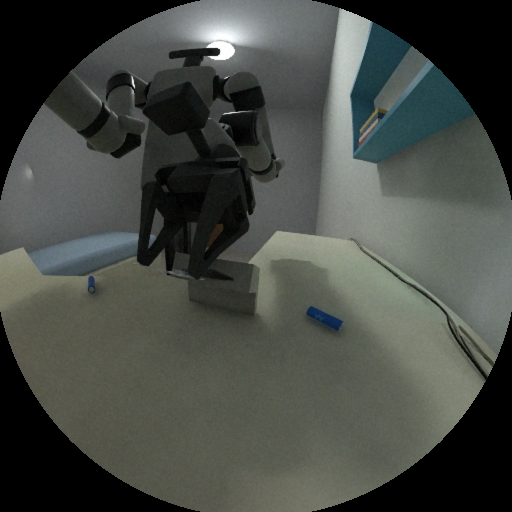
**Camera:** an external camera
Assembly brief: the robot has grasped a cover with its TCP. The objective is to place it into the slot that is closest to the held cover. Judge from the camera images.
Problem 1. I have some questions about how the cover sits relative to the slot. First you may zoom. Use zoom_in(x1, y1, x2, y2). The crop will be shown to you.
zoom_in(100, 210, 250, 360)
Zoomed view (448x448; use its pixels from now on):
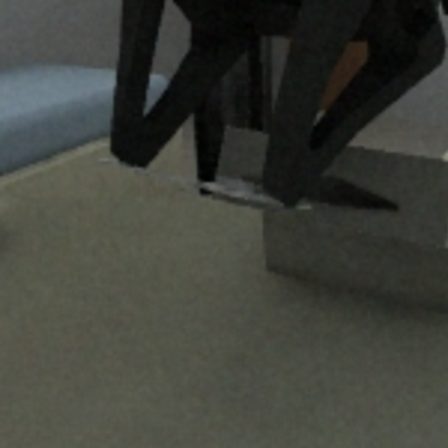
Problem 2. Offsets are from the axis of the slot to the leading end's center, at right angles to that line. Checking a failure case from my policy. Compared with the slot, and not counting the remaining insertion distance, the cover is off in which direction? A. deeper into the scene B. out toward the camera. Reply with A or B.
A
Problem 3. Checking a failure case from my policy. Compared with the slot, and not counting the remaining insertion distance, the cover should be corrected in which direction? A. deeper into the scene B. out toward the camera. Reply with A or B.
B
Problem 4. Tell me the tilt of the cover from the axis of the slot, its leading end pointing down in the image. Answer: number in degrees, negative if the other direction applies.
1
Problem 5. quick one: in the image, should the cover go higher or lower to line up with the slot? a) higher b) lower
a
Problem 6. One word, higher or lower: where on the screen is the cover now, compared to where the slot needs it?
lower
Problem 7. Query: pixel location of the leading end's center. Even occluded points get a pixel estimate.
(239, 188)
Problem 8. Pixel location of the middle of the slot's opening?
(315, 187)
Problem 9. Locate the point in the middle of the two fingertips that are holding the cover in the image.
(191, 181)
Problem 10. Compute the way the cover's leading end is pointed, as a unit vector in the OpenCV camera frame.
[0.17, 0.19, 0.97]
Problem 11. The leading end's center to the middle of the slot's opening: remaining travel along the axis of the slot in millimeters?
29.2 mm
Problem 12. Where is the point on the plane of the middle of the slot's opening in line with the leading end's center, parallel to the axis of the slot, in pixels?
(284, 196)
